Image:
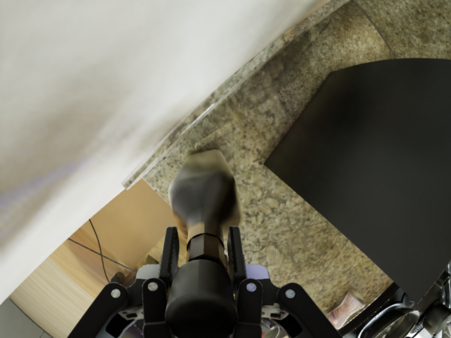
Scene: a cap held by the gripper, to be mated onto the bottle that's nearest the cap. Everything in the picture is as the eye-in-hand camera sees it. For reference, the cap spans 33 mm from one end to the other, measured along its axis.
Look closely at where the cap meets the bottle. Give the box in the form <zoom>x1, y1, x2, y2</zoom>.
<zoom>90, 168, 260, 338</zoom>
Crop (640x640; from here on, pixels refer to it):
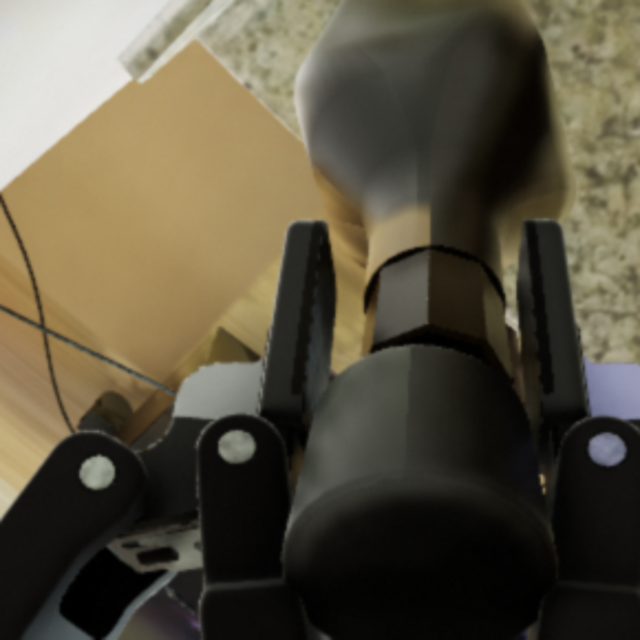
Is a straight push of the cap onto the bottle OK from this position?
Not yet. Swing the cap's back end 8° away from the viewer, pivoting on its leading end. Shift the cap 2 mm to the right and 4 mm away from the viewer. Then push it straight on.
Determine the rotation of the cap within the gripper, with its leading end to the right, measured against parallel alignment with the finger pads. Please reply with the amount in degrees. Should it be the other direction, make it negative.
0
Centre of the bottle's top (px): (433, 387)
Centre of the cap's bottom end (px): (421, 433)
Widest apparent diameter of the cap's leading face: 214 px
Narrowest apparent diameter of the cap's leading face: 172 px
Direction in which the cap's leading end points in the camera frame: [-0.09, -0.06, 0.99]
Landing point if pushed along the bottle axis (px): (422, 367)
